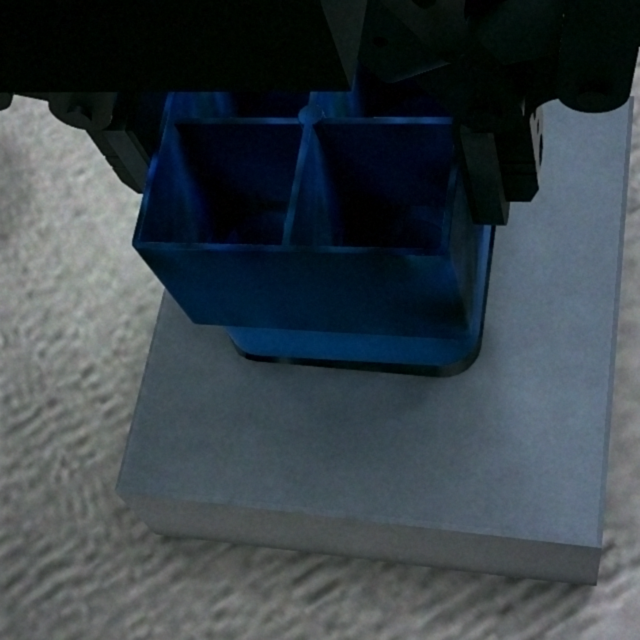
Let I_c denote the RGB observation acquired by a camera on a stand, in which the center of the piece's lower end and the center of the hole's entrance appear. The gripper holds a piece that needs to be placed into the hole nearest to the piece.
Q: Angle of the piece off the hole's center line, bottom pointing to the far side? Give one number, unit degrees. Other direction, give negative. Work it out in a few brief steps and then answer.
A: If it were straight, the piece would be seen about 31° from end-on
It's seen about 30° from end-on
Its tail end leans 31 - 30 = 1° to the near side, so its bottom points to the far side
So: 1

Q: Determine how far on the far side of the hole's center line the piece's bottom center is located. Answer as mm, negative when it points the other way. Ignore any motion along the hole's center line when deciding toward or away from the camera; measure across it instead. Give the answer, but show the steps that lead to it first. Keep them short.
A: Bottom at (364, 243), hole at (366, 253)
Gap along the axis ≈ 3.9 mm
Pushed straight in, it lands at (366, 251)
Its miss has a component of 1.1 px to the far side
Scale that way ≈ 3.58 px/mm
Offset = 1.1 / 3.58 = 0.3 mm
So: 0.3

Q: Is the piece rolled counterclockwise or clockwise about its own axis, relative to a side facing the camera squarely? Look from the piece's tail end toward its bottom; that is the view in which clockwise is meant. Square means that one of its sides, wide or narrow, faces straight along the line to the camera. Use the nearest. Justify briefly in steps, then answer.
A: Across its bottom, its midline runs from (246, 240) to (489, 247)
Square to the camera, that would run from (250, 291) to (480, 195)
So it's rolled about 28° clockwise
So: clockwise

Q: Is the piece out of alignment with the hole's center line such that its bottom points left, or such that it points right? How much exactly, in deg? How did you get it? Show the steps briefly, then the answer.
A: Bottom at (364, 243)
50 mm back along its center line: (316, 128)
If it were straight, that would be at (332, 121)
The difference has a component of 17.4 px left
At about 4.93 px/mm, that's 17.4 / 4.93 = 3.5 mm
Its tail end leans asin(3.5 / 50) = 4° that way, so its bottom points right
So: right, 4°

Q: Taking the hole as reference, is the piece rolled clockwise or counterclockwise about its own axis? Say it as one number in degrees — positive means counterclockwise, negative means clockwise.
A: 0
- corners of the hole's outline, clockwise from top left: (268, 140), (505, 152), (477, 381), (221, 358)
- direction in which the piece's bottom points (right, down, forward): [0.23, 0.41, 0.88]
